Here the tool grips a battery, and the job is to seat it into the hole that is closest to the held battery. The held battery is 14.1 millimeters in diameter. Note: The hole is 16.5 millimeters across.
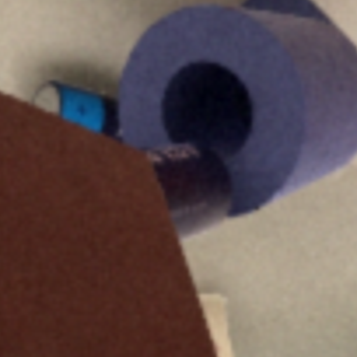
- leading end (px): (193, 188)
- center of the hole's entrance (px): (205, 112)
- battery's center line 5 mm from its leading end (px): (177, 192)
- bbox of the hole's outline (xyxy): [161, 60, 252, 163]
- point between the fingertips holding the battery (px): (6, 232)
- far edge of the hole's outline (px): (163, 125)
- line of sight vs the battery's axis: 31°
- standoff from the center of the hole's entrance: 7.3 mm
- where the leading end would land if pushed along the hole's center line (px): (214, 181)
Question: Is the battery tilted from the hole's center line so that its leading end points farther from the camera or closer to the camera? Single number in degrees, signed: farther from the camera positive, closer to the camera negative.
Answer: -1
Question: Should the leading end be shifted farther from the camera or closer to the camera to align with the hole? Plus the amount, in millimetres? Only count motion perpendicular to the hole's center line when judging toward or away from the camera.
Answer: 1.8 mm closer
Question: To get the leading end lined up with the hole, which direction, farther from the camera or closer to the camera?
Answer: closer
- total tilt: 3°
